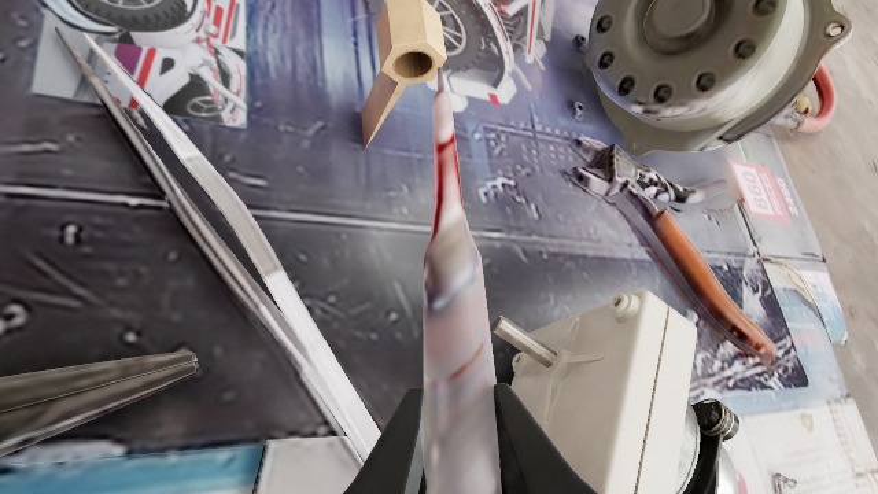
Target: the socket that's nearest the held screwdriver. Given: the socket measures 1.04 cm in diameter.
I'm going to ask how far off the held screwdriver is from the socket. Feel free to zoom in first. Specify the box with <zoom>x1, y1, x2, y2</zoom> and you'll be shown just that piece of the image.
<zoom>340, 0, 510, 170</zoom>
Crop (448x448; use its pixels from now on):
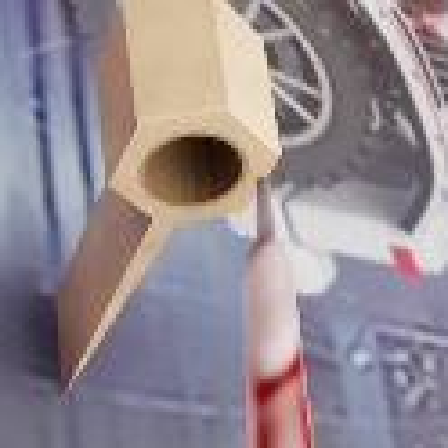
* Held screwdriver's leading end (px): (262, 179)
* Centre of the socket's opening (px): (193, 170)
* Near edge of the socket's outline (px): (187, 135)
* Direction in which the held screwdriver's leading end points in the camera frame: [-0.05, -0.90, 0.43]
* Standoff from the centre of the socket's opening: 2 mm
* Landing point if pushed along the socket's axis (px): (259, 163)

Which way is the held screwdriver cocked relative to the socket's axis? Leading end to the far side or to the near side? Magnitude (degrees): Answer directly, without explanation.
Far side, 4°

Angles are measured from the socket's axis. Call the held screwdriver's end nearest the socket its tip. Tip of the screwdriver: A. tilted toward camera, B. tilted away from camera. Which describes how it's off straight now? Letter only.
B
